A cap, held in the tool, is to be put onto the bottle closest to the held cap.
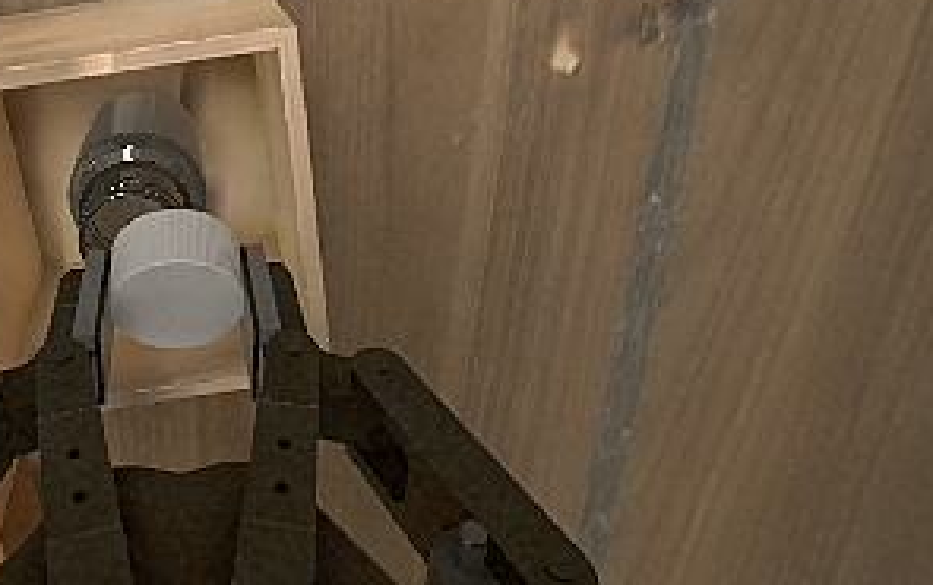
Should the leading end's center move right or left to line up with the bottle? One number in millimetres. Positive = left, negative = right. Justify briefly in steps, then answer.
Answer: Leading end at [176, 254], bottle at [133, 241]
Gap along the axis ≈ 7.3 mm
Pushed straight on, it lands at [176, 241]
Its miss has a component of 42.9 px right
Scale that way ≈ 3.41 px/mm
Offset = 42.9 / 3.41 = 12.6 mm
Answer: 12.6
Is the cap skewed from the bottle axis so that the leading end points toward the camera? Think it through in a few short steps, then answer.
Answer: Leading end at [176, 254]
10 mm back along its center line: [176, 282]
If it were straight, that would be at [176, 273]
The difference has a component of 10.3 px away from the camera
At about 3.21 px/mm, that's 10.3 / 3.21 = 3.2 mm
Its rear end leans asin(3.2 / 10) = 19° that way, so its leading end points toward the camera
Answer: Yes
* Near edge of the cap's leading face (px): [180, 208]
